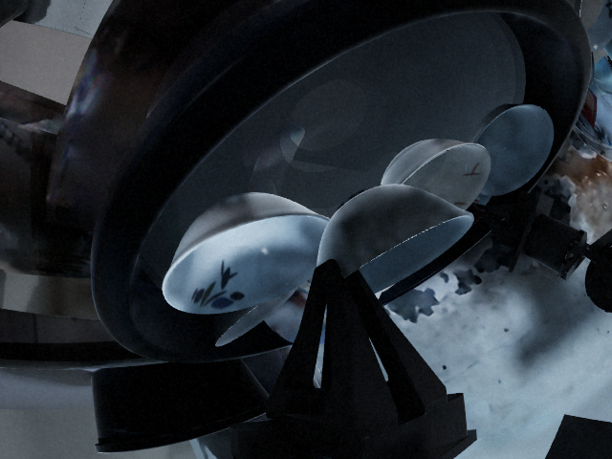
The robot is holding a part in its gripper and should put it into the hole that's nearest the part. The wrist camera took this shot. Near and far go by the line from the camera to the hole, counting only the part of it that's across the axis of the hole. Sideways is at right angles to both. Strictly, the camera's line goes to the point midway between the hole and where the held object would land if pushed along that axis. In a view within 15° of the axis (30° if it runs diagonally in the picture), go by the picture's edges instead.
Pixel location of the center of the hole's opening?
(337,129)
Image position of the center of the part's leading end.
(362,206)
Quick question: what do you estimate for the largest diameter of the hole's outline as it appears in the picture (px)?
117
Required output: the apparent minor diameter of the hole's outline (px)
79
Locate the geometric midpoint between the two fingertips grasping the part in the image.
(333,263)
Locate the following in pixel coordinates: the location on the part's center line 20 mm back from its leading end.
(376,231)
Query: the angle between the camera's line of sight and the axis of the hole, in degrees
48.5
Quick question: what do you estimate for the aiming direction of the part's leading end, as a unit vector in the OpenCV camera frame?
[-0.38, -0.82, 0.43]
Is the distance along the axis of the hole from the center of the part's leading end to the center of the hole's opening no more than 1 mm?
No
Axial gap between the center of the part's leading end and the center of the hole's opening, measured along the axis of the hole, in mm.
54 mm
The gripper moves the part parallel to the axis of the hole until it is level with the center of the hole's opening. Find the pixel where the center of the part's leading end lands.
(326,152)
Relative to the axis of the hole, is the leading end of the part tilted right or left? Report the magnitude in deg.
2.4 degrees right
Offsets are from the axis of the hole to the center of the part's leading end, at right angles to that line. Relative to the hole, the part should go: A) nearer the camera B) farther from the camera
A
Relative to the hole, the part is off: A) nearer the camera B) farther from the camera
B
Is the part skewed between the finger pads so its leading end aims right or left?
Left
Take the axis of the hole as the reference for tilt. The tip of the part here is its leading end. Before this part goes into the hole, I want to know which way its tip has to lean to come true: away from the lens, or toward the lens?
Away from the lens
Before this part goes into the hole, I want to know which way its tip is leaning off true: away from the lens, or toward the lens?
Toward the lens
